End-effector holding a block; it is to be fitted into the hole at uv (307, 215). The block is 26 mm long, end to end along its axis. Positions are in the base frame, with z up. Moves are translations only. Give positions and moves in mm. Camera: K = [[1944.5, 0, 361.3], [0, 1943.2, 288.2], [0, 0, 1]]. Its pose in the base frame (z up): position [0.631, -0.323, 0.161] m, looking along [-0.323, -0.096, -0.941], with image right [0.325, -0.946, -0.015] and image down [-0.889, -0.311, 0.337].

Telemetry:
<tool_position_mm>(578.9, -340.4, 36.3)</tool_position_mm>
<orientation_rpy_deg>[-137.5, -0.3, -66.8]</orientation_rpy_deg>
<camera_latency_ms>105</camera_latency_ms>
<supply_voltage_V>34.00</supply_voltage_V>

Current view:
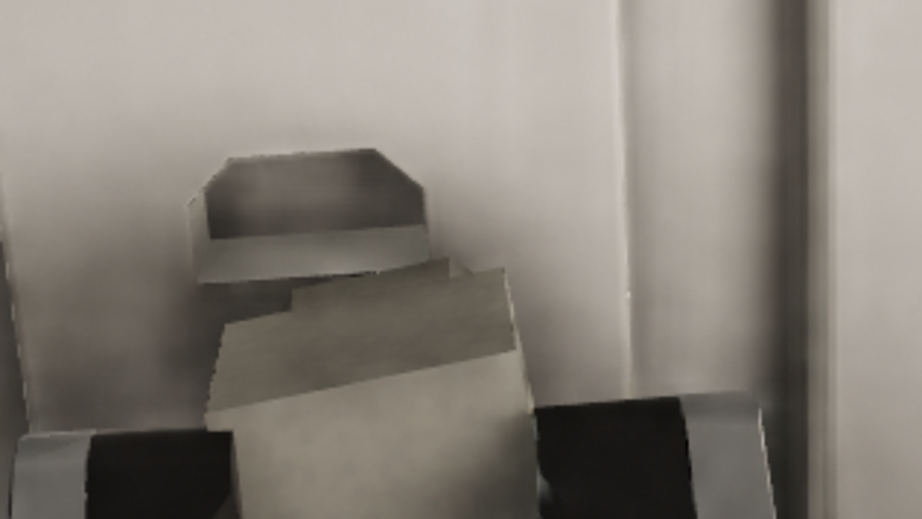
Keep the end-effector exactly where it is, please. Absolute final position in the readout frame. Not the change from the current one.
(578.9, -340.4, 36.3)
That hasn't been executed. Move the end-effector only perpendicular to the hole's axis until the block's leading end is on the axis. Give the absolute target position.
(584.3, -332.3, 36.3)
